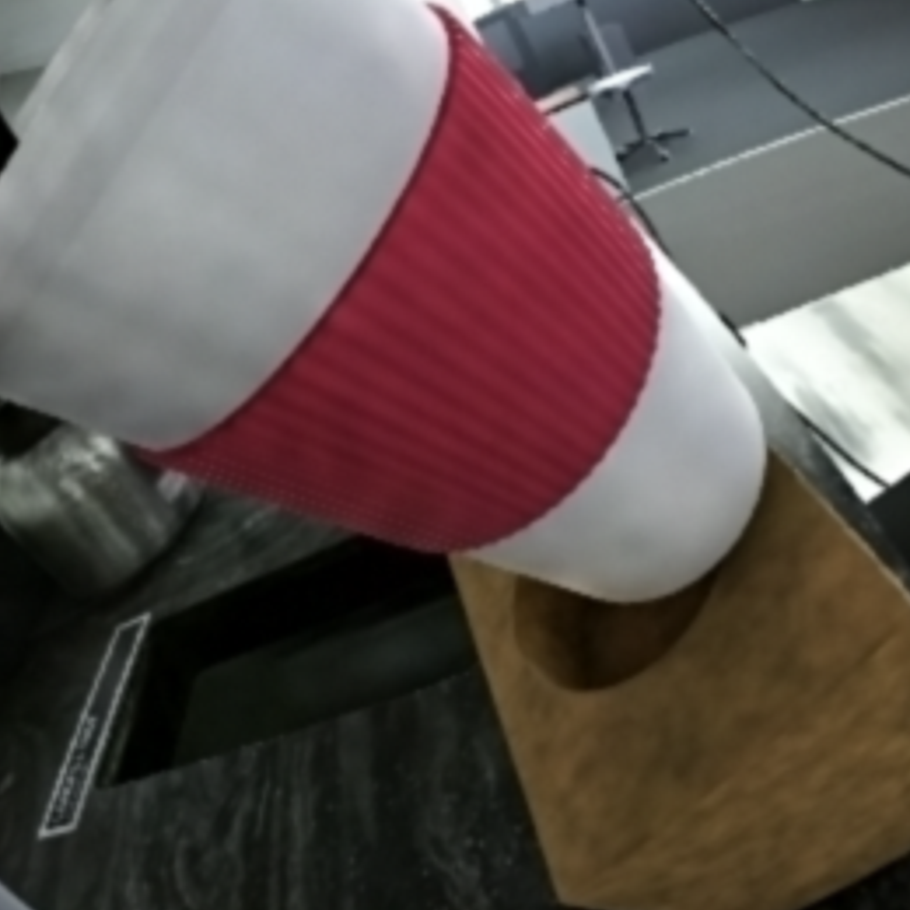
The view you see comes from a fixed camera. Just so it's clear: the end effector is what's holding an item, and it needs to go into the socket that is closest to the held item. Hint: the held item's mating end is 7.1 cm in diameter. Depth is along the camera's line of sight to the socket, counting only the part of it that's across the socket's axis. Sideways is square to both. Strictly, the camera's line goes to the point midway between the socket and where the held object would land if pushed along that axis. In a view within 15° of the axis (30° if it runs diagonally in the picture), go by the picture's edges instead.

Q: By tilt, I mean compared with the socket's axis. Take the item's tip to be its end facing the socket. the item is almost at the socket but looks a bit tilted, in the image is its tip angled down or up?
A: its tip is angled up.

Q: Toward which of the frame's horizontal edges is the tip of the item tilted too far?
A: Toward the top edge

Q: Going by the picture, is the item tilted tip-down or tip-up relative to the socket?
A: tip-up

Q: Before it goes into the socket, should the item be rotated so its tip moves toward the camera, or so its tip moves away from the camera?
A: It should be rotated so its tip moves toward the camera.

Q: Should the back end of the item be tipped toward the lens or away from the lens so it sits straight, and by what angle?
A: Away from the lens, 13.3°

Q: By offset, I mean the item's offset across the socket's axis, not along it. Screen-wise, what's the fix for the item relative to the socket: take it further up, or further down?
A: Take it further down on the screen.
